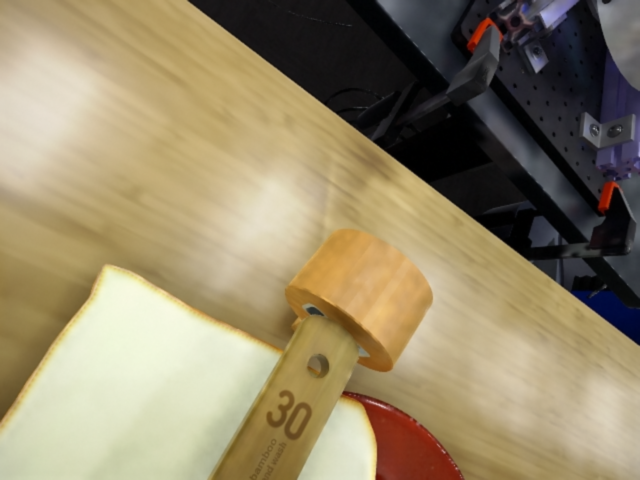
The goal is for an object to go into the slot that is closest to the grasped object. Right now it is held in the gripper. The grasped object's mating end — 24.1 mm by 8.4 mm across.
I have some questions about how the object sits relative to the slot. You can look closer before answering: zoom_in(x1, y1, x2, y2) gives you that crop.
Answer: zoom_in(190, 170, 490, 470)
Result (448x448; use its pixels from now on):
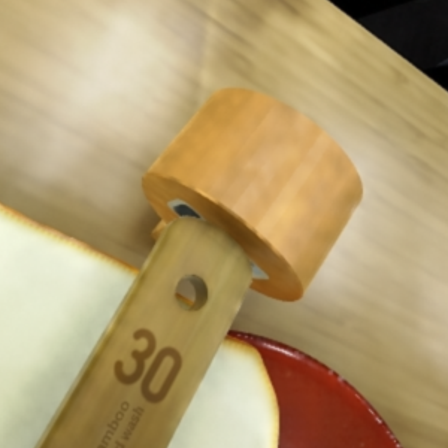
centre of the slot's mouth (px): (216, 240)
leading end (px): (219, 232)
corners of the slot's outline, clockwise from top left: (170, 207), (185, 203), (265, 274), (244, 273)
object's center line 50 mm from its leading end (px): (103, 434)
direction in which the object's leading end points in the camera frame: [0.50, -0.72, 0.48]
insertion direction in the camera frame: [0.59, -0.70, 0.41]
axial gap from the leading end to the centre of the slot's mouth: 2.2 mm
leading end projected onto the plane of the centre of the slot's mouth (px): (224, 225)

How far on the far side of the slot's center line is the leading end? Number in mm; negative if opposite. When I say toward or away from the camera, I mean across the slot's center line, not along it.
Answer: -16.1

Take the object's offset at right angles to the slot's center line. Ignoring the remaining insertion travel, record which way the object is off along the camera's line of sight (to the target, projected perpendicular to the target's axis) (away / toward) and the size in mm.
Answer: Toward, 16.1 mm

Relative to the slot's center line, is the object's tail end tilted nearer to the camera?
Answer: yes

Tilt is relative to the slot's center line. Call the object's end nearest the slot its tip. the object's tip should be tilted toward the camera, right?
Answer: yes
